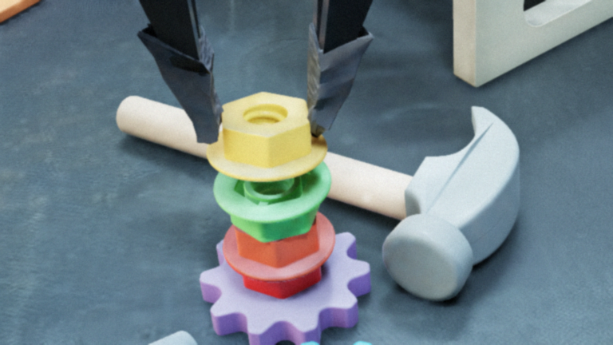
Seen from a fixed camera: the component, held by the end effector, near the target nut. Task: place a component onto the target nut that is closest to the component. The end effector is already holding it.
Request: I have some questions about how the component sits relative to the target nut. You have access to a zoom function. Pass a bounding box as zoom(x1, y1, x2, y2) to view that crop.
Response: zoom(130, 60, 330, 260)
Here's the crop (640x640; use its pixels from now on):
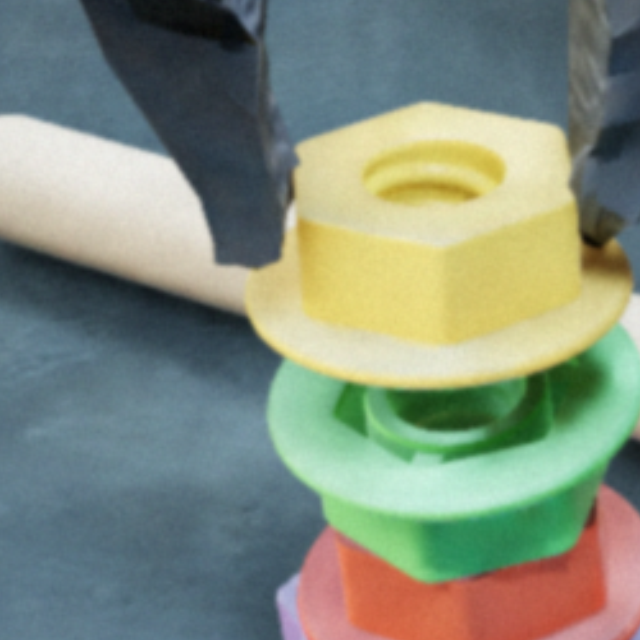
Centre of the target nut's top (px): [455, 384]
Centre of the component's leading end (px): [439, 294]
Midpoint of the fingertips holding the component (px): [437, 250]
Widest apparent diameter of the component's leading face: 387 px
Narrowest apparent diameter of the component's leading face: 189 px
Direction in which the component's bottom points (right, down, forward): [0.03, 0.86, 0.51]
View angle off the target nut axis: 51°

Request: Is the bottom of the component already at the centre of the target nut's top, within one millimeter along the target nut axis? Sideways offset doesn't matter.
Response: No
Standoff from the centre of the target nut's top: 11 mm
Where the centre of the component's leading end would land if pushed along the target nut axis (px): [451, 387]

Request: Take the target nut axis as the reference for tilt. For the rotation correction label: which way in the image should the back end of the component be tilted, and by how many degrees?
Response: Left, 4°

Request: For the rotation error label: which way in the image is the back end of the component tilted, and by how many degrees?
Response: Right, 4°

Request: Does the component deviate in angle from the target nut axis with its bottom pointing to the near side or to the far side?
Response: Near side

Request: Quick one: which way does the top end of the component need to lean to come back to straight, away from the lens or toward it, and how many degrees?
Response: Toward the lens, 8°

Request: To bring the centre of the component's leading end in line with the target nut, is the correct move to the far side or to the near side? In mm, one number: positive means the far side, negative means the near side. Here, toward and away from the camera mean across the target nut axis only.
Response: 0
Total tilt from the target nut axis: 8°
